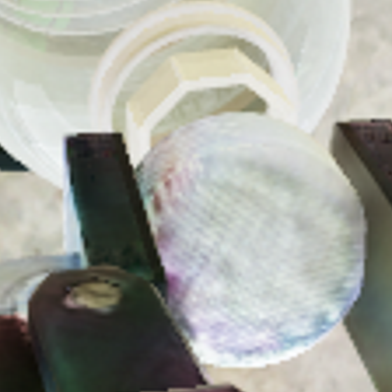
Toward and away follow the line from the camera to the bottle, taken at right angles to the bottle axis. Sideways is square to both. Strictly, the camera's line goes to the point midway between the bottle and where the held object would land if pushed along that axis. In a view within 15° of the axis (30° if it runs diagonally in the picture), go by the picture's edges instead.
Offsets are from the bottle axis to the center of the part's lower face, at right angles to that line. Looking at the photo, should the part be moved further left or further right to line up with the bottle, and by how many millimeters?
Further right, 2.4 mm

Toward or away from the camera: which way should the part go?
Away from the camera

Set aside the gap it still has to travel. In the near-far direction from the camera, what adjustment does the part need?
Move it farther from the camera.

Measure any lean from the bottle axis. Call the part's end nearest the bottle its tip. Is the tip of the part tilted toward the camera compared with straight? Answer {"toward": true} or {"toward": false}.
{"toward": false}
